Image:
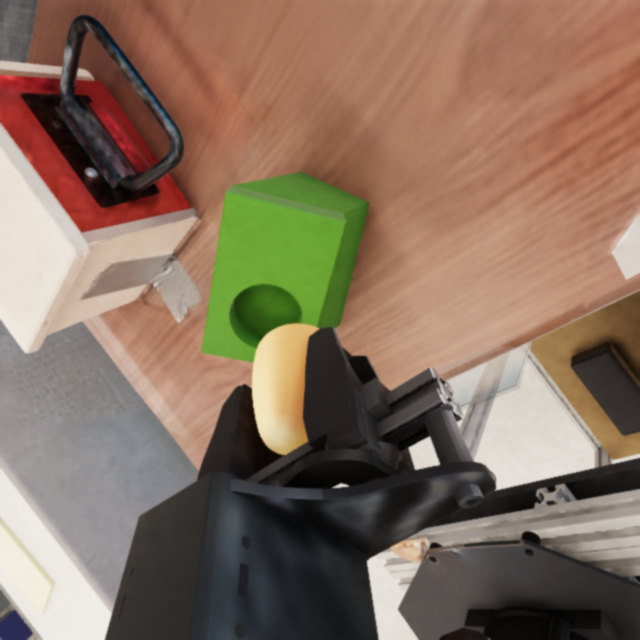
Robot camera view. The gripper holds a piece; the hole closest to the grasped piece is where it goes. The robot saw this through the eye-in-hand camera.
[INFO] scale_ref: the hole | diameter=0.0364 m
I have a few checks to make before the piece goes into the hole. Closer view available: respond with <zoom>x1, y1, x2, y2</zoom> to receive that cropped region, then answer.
<zoom>190, 210, 450, 470</zoom>
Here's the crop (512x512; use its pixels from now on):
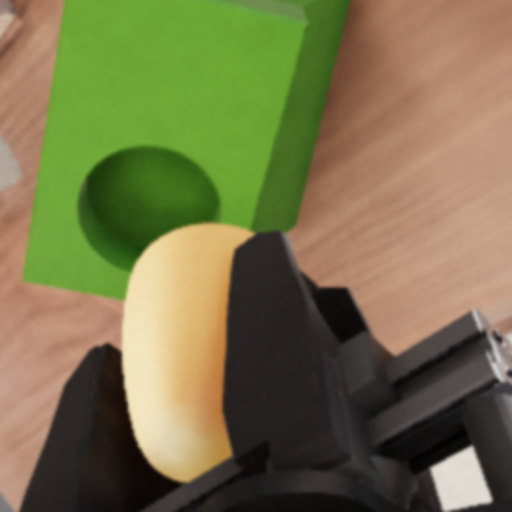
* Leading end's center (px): [217, 297]
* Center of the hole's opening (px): [149, 212]
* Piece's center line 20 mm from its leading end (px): [205, 361]
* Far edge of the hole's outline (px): [145, 274]
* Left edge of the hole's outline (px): [77, 205]
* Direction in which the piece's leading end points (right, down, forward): [0.06, -0.48, 0.88]
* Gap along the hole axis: 49.7 mm
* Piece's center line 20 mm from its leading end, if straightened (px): [217, 356]
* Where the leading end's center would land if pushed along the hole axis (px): [217, 195]
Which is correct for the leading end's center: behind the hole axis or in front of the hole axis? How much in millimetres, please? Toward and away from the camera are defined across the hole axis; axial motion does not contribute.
In front, 6.6 mm
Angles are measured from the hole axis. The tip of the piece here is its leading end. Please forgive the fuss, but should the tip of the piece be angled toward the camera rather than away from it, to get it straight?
No
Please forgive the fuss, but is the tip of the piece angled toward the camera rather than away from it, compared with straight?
Yes
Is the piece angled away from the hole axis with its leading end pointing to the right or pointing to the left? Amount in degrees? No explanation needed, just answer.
Right, 5°
